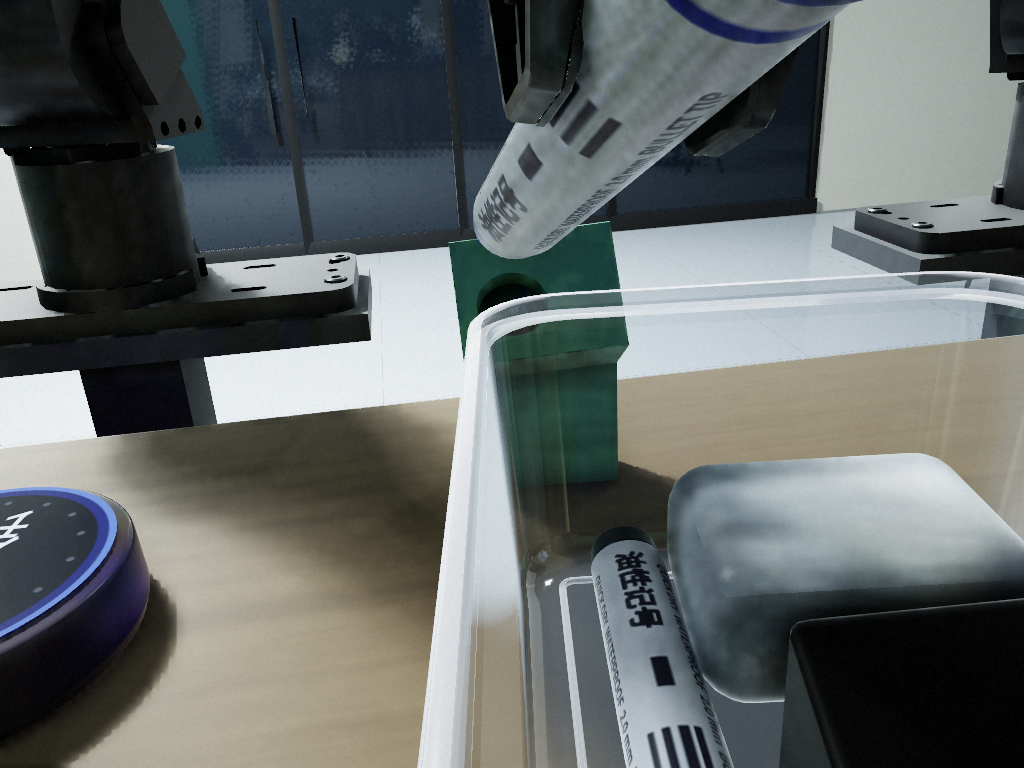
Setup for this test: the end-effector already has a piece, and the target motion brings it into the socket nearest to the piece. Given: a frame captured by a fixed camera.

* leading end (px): (513, 223)
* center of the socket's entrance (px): (512, 304)
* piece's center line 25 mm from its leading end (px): (541, 189)
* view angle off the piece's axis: 16°
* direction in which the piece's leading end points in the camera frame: [-0.18, 0.03, 0.98]
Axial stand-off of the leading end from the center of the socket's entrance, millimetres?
Can't tell exactly when looking along the axis: roughly 50 to 72 mm. A side view would help.
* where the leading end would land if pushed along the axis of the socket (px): (515, 291)
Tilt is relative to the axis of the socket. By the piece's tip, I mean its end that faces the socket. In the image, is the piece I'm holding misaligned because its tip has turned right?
No
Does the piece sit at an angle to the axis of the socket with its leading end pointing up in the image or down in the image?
up
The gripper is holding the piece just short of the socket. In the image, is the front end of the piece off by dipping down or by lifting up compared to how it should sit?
up
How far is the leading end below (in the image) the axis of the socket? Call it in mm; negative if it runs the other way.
-3.1
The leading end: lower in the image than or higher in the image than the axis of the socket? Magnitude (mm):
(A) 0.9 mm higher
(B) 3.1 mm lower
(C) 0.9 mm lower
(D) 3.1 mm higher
D
